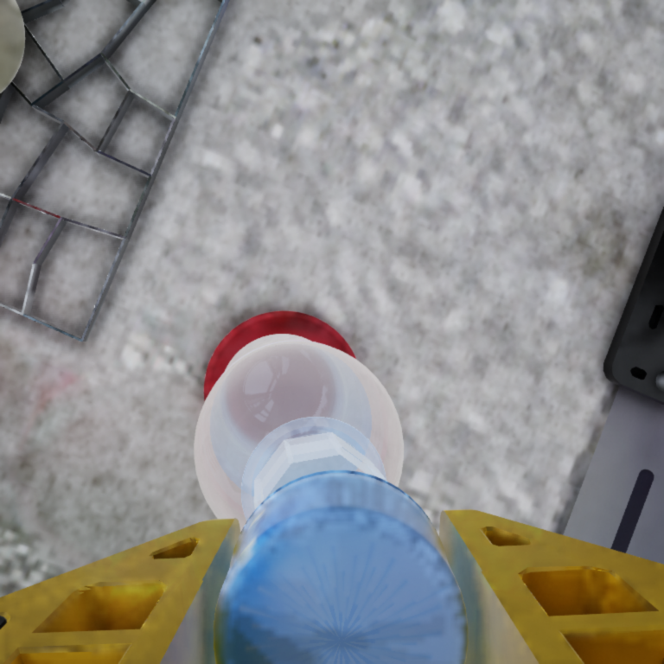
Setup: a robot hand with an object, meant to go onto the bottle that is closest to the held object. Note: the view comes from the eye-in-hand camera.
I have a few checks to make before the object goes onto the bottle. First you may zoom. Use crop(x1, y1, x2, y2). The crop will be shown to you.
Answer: crop(170, 344, 490, 664)
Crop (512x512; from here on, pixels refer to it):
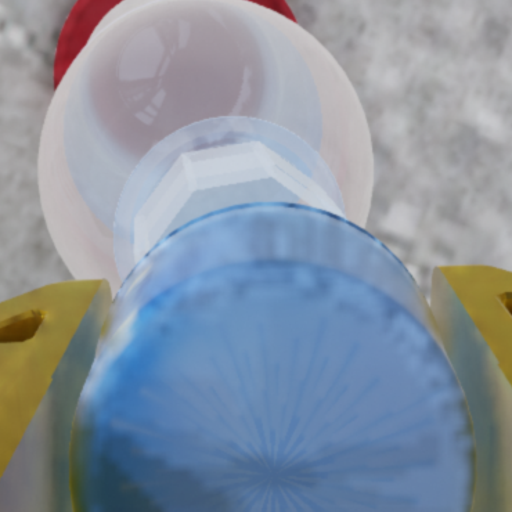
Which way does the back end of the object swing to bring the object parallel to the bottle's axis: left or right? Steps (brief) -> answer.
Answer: Leading end at (269, 369)
10 mm back along its center line: (271, 419)
If it were straight, that would be at (285, 420)
The difference has a component of 13.7 px left
At about 12.07 px/mm, that's 13.7 / 12.07 = 1.1 mm
Its back end leans asin(1.1 / 10) = 6° that way, so its leading end points right
So: Right
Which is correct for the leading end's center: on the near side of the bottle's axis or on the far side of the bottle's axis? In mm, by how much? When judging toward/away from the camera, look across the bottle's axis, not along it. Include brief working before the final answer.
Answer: Leading end at (269, 369), bottle at (246, 278)
Gap along the axis ≈ 20.8 mm
Pushed straight on, it lands at (245, 294)
Its miss has a component of 14.8 px to the far side
Scale that way ≈ 8.45 px/mm
Offset = 14.8 / 8.45 = 1.8 mm
So: 1.8 mm to the far side
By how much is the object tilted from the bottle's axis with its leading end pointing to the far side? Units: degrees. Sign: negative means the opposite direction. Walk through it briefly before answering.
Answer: If it were straight, the object would be seen about 24° from end-on
It's seen about 22° from end-on
Its back end leans 24 - 22 = 2° to the near side, so its leading end points to the far side
So: 2
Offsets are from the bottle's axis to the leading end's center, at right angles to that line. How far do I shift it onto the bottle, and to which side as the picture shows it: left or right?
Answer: 0.7 mm to the right
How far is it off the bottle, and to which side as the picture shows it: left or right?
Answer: 0.7 mm to the left
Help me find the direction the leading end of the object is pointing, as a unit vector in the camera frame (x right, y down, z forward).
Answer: [0.00, 0.01, 1.00]
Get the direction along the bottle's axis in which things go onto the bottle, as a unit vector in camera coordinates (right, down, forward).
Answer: [-0.12, -0.01, 0.99]
